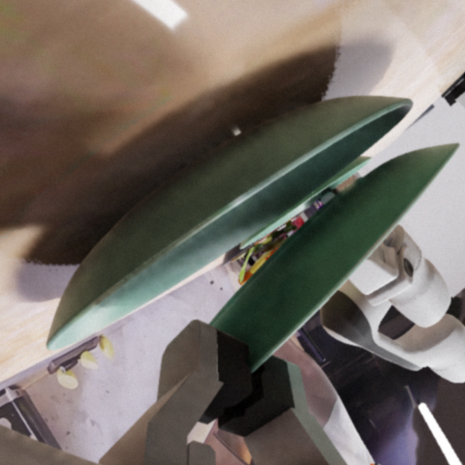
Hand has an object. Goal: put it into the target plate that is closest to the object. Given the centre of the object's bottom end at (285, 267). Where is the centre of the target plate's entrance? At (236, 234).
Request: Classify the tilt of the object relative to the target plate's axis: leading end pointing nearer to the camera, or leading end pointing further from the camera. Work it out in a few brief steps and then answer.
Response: If it were straight, the object would be seen about 94° from end-on
It's seen about 84° from end-on
Its rear end leans 94 - 84 = 10° nearer to the camera, so its leading end points further from the camera
=> further
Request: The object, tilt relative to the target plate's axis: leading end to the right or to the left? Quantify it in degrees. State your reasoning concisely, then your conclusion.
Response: Leading end at (285, 267)
20 mm back along its center line: (317, 299)
If it were straight, that would be at (309, 304)
The difference has a component of 8.4 px to the right
At about 2.26 px/mm, that's 8.4 / 2.26 = 3.7 mm
Its rear end leans asin(3.7 / 20) = 11° that way, so its leading end points to the left
=> 11 deg left
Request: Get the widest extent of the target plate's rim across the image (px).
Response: 428
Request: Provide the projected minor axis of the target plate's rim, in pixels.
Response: 33
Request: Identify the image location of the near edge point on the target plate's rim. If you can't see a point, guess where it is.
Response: (213, 220)
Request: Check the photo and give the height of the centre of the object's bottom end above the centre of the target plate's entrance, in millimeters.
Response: 23.7
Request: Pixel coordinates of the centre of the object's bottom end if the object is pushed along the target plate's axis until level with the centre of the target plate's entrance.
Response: (255, 224)
